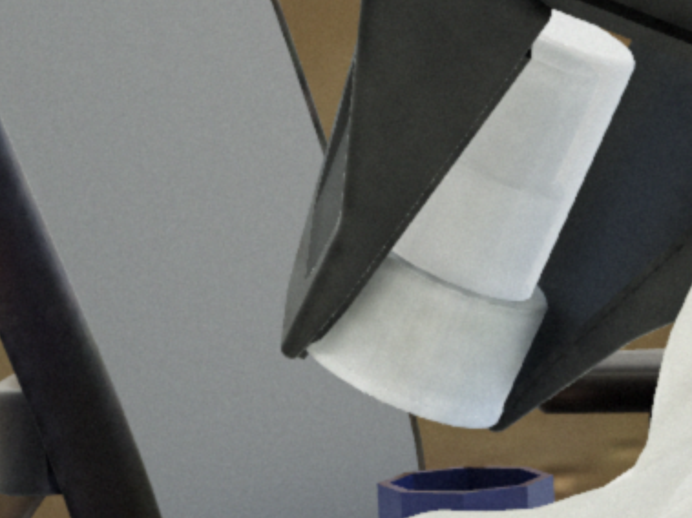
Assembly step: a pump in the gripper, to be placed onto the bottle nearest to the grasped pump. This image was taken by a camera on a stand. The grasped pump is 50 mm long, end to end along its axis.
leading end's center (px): [398, 376]
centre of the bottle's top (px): [465, 479]
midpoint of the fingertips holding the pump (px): [387, 355]
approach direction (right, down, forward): [0.05, 0.99, 0.10]
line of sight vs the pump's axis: 74°
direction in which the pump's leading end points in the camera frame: [-0.41, 0.89, 0.22]
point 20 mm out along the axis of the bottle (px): [457, 322]
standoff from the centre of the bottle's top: 12.7 mm
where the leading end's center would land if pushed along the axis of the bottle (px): [403, 474]
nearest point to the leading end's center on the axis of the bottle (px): [460, 379]
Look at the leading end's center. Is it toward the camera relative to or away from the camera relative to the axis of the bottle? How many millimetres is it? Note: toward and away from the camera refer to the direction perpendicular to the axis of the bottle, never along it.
6.3 mm away
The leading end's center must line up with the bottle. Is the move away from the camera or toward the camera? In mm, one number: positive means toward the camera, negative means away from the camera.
6.3
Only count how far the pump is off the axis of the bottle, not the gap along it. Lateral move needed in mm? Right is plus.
7.8 mm
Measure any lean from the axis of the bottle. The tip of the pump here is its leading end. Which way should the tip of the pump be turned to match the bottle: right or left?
Right
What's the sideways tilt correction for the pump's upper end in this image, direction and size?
Left, 26°
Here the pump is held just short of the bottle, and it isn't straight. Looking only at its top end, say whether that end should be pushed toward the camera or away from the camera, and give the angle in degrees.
Away from the camera, 10°
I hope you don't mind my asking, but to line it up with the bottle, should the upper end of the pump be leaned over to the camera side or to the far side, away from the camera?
Far side
